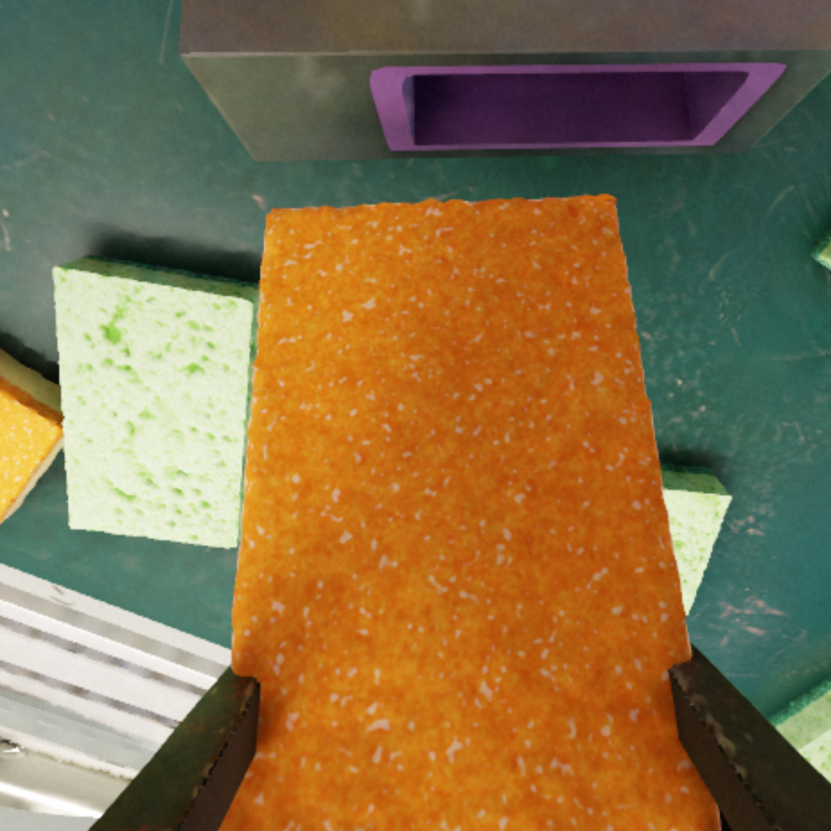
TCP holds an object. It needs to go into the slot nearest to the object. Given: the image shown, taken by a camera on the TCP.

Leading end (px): (442, 223)
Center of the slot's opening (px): (565, 111)
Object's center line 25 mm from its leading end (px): (447, 334)
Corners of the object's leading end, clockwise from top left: (264, 202), (614, 188), (589, 240), (296, 252)
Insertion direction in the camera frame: [-0.03, -0.98, 0.20]
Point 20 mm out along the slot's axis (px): (571, 190)
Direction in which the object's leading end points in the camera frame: [-0.05, -0.94, 0.33]
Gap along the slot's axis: 29.8 mm
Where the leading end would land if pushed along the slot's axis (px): (439, 98)
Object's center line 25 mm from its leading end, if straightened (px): (445, 338)
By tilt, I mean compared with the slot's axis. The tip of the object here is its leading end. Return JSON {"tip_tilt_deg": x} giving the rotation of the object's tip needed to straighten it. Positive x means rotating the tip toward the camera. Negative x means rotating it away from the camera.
{"tip_tilt_deg": 8}
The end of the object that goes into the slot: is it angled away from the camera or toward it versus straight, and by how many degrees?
Away from the camera, 8°
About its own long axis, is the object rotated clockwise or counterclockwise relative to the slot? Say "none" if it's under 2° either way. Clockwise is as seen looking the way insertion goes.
none
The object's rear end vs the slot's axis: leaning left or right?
Right
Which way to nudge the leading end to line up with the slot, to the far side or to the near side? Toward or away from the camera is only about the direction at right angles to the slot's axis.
Far side
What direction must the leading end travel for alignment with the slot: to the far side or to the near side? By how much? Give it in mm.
Far side, 9.3 mm
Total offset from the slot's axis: 30.1 mm
